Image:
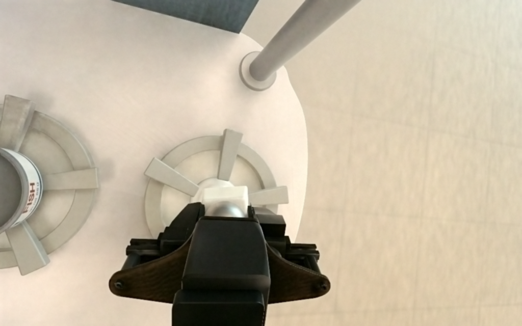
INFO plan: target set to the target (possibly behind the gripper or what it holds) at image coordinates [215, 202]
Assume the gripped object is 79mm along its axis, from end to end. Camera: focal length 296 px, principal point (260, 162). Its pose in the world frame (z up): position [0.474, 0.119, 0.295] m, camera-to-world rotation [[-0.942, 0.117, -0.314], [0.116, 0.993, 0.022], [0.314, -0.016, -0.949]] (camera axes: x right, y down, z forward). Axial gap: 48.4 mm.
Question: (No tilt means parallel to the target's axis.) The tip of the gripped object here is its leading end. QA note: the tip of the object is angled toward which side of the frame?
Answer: Right
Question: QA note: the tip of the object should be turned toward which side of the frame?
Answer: Left
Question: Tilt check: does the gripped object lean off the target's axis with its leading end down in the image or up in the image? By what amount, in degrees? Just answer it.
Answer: Down, 1.3°
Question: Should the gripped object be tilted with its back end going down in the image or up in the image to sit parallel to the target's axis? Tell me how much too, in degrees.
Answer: Down, 1.3°
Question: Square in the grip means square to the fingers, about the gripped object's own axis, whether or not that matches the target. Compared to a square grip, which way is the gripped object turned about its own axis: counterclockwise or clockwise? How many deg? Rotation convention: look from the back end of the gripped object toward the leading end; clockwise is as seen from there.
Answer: Counterclockwise, 6.7°
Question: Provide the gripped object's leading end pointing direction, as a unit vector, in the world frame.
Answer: [-0.21, 0.05, -0.98]
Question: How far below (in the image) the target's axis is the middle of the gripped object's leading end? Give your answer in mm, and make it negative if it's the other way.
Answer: 0
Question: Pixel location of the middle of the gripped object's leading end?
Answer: (226, 209)
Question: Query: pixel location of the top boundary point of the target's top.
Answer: (215, 184)
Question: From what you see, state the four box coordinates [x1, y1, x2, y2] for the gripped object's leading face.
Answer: [202, 185, 249, 233]
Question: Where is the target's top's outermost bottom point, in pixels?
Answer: (215, 220)
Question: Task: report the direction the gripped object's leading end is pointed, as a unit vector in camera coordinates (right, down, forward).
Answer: [-0.10, 0.04, 0.99]
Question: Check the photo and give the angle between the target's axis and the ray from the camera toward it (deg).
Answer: 11.7°
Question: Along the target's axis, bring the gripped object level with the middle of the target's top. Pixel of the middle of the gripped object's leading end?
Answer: (216, 202)
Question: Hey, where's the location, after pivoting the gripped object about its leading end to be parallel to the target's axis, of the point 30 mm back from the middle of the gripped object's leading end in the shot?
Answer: (234, 214)
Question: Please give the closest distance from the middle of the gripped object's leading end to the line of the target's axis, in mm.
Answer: 0 mm
